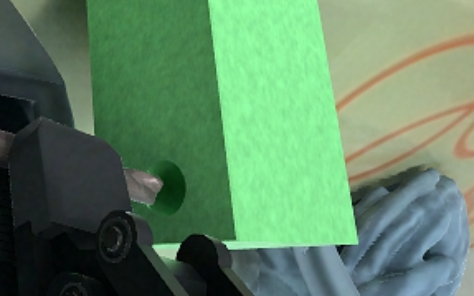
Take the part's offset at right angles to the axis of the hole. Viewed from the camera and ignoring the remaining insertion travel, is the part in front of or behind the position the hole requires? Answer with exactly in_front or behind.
in_front
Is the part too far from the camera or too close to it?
Too close to the camera, by 2.8 mm.
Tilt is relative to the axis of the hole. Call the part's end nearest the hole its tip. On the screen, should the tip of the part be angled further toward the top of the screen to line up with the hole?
Yes
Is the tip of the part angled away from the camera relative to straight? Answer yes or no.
no
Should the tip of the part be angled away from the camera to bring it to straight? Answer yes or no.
yes
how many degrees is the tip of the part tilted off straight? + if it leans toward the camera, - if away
+2°
